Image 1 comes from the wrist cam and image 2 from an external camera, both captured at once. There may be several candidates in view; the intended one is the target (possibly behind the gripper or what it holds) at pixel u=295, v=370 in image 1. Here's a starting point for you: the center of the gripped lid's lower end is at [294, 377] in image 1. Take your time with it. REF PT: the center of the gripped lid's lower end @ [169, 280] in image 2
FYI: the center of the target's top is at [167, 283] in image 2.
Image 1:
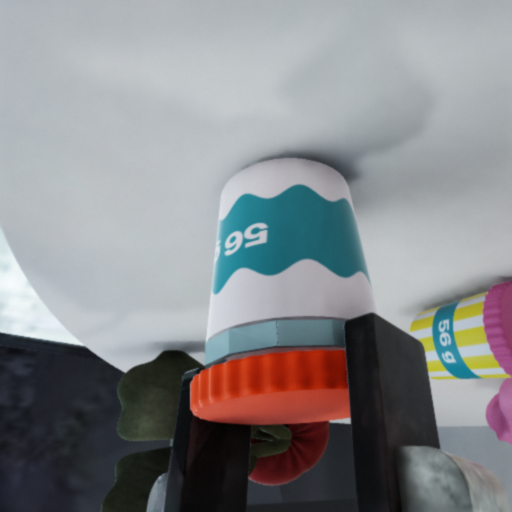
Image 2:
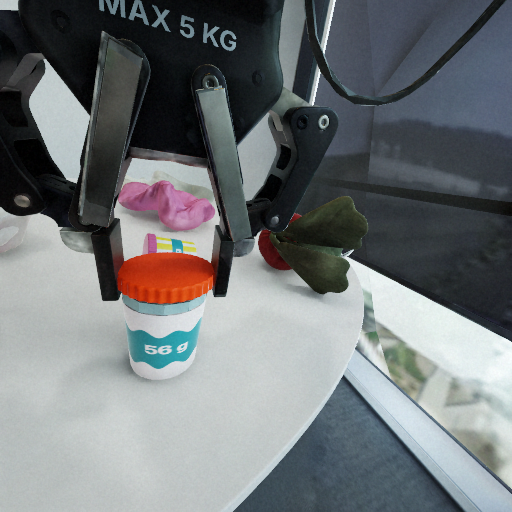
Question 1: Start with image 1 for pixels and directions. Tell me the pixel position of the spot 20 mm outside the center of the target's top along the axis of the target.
[300, 456]

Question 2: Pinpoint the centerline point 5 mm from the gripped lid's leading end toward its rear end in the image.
[296, 397]

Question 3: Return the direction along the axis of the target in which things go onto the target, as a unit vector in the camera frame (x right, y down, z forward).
[-0.02, -0.89, 0.45]

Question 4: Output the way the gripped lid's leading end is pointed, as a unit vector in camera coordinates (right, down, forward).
[-0.05, -0.89, 0.46]

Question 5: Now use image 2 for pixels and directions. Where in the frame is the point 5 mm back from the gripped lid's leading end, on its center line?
[169, 271]

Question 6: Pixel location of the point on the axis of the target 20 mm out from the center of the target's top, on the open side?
[168, 249]

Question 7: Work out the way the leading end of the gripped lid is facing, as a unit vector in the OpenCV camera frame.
[-0.13, 0.94, 0.33]

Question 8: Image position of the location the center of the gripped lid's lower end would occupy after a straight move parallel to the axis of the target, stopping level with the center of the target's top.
[168, 282]

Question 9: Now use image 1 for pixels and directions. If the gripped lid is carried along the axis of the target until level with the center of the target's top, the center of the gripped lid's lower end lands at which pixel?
[294, 370]

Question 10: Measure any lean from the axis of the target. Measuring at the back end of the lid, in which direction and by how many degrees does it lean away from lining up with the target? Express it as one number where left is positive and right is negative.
-1.5°

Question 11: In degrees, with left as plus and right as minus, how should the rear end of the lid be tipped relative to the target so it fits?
+1.5°

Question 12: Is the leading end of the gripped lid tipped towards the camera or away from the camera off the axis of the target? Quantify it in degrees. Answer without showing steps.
0.4° away

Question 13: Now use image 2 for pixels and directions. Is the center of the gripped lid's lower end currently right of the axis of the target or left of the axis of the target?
right

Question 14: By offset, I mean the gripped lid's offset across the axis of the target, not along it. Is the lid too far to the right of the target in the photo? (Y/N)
Y
